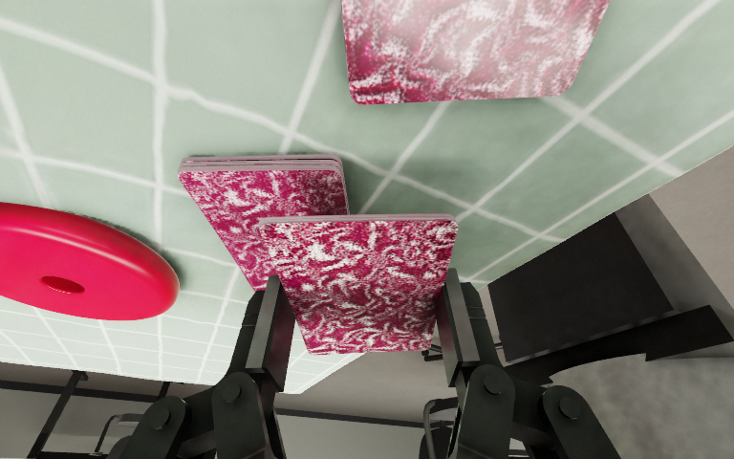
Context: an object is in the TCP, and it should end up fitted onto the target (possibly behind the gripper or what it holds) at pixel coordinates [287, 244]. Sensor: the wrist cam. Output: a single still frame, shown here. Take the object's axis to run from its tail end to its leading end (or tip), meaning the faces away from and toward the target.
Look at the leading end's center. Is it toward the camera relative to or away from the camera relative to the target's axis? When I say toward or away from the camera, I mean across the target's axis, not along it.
toward
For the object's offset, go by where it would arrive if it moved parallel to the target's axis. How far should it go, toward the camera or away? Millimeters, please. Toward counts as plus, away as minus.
-8.7 mm
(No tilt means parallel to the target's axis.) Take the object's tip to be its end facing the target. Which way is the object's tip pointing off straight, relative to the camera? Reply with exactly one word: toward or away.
away
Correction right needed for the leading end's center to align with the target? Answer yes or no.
no
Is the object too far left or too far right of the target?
right
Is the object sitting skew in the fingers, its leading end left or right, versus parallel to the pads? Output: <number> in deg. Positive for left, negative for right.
0
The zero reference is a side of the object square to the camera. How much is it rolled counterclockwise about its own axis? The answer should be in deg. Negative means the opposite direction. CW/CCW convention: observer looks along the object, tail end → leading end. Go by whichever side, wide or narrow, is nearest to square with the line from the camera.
+3
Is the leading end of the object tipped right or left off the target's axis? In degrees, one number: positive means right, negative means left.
0
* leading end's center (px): (363, 295)
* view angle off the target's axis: 56 deg
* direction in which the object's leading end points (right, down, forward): [0.00, -0.72, 0.70]
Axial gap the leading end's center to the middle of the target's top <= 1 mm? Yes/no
no
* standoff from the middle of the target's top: 25.8 mm
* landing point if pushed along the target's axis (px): (364, 241)
